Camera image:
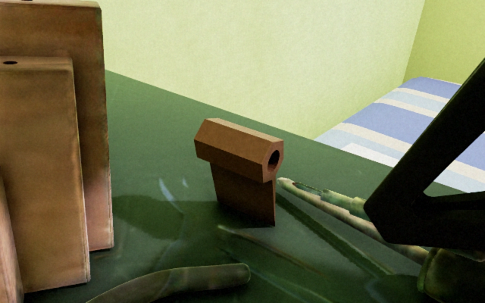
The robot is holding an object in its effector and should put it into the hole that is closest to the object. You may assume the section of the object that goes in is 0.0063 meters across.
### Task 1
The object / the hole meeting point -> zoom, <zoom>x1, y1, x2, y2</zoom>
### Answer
<zoom>240, 90, 370, 220</zoom>
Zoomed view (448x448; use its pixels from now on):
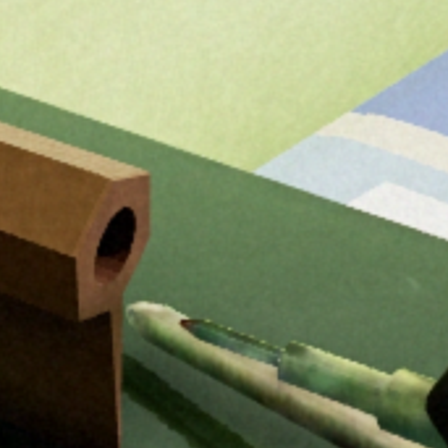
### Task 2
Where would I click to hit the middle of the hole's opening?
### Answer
[115, 246]
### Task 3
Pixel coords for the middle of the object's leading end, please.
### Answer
[180, 322]
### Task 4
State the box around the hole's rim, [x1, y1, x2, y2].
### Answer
[94, 207, 135, 286]
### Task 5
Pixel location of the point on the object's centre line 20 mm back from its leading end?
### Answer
[360, 387]
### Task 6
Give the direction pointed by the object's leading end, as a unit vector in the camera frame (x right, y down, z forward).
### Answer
[-0.83, -0.29, 0.48]
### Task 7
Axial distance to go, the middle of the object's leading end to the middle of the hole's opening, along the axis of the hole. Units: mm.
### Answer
10 mm
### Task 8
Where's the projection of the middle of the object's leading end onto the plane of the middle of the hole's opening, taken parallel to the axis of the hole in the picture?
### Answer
[103, 292]
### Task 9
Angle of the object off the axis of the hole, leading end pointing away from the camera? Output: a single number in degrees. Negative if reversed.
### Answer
1
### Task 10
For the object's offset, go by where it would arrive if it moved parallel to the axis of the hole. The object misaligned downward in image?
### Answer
Yes
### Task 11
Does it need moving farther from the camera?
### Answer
No.
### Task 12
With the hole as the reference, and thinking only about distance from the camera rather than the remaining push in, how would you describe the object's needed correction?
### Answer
Closer to the camera
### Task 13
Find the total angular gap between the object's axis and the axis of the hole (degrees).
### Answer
2 deg
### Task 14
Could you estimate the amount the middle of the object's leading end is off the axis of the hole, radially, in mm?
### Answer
5 mm
